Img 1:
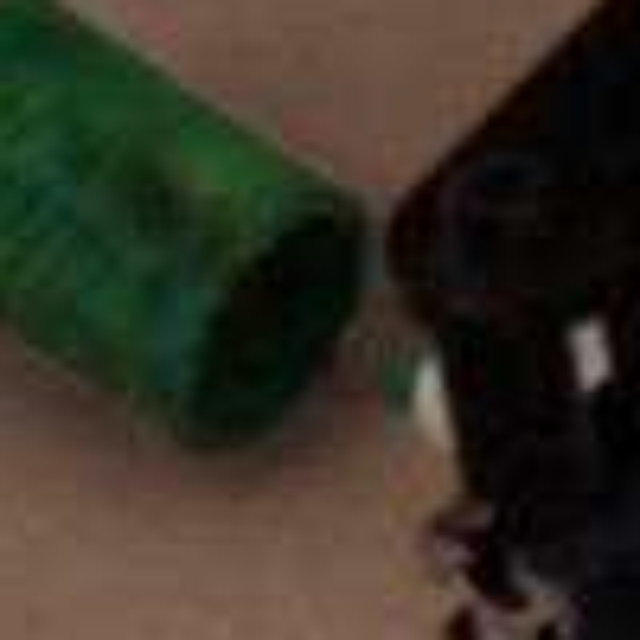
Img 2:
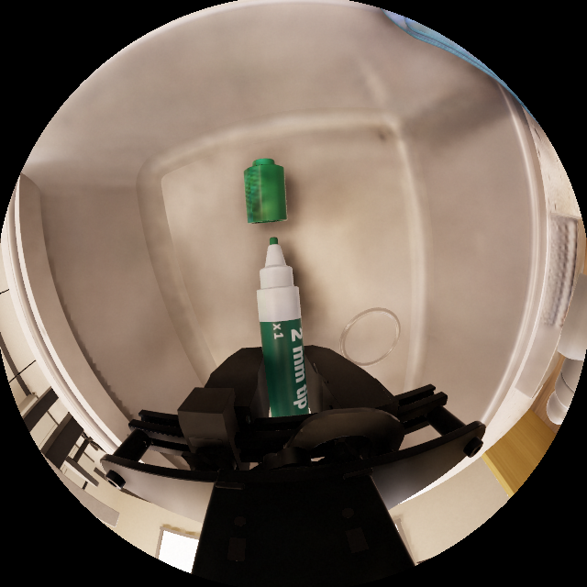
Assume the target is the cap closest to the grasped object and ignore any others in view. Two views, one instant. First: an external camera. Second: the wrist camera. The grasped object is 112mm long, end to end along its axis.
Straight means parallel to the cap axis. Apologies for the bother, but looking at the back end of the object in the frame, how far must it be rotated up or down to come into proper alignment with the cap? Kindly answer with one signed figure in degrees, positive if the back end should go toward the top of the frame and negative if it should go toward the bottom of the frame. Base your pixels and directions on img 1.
-11°

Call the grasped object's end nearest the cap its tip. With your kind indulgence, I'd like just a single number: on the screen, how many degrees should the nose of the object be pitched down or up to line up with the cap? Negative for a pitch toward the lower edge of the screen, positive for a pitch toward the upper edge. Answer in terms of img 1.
+11°

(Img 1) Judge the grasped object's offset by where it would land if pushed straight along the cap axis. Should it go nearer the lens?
Yes

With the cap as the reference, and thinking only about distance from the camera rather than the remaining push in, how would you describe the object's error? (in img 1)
Further from the camera than the target

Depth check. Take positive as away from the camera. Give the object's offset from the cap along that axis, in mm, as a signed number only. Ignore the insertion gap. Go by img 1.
+1.3

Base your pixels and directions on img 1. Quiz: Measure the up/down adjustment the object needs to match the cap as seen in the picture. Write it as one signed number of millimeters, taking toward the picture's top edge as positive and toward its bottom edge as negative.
-1.4 mm

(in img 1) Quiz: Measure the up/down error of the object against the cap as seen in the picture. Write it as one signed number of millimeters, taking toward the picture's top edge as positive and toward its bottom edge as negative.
+1.4 mm

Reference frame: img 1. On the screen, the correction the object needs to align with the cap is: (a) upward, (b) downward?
(b) downward

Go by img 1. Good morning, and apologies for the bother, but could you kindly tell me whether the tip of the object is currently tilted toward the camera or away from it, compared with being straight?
Away

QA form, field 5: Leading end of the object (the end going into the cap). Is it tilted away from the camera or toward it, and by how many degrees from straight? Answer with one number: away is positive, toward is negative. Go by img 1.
16°

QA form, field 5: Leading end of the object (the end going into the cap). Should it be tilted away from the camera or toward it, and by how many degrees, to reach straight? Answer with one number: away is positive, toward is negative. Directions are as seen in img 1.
-16°
